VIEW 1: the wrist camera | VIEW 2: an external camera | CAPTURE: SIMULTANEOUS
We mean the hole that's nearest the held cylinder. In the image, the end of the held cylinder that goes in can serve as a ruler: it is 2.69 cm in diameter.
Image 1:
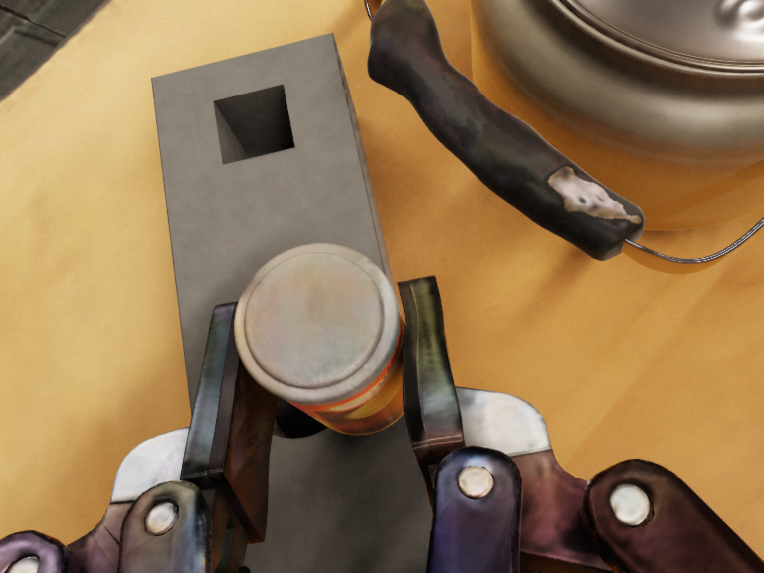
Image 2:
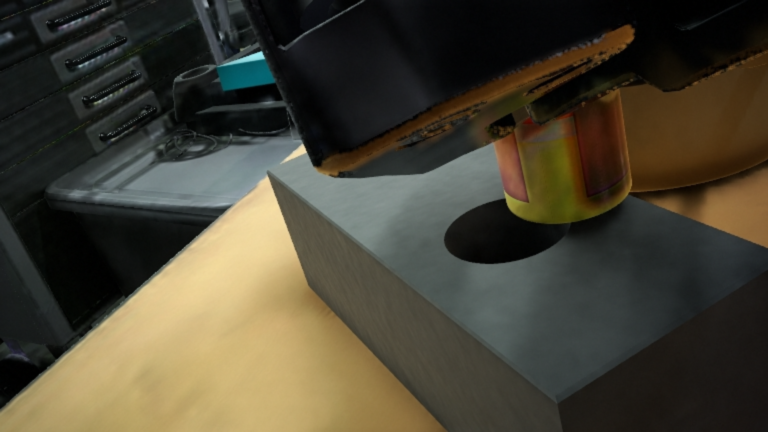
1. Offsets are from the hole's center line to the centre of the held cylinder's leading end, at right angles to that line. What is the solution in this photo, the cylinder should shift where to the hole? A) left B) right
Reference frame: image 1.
A
